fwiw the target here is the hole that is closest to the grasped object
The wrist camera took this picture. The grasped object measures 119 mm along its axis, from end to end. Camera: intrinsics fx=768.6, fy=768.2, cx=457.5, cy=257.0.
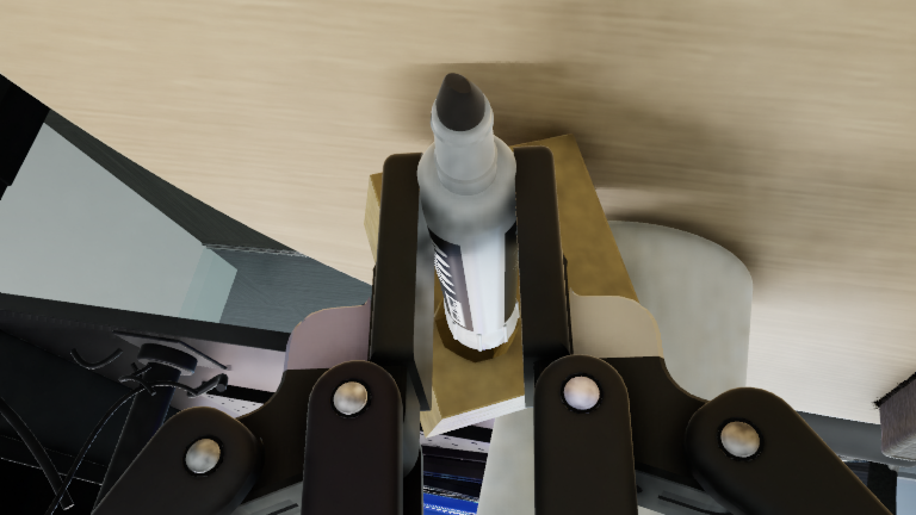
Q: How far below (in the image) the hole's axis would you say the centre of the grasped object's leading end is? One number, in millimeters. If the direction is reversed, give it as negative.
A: 0.5
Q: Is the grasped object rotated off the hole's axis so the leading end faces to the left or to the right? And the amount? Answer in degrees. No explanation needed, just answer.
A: 12.1° right
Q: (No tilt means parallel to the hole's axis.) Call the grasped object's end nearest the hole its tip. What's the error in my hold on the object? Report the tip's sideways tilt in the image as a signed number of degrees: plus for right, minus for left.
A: 12.1°
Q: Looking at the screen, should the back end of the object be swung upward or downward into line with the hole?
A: upward
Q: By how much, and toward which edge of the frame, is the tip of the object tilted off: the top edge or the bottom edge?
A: 2.4° toward the top edge
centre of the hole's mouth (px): [476, 320]
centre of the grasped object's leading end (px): [482, 315]
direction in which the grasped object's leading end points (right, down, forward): [0.05, 0.32, 0.95]
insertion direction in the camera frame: [-0.16, 0.35, 0.92]
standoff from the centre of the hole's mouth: 6.6 mm
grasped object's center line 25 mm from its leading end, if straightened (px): [501, 285]
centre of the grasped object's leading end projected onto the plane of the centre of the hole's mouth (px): [477, 321]
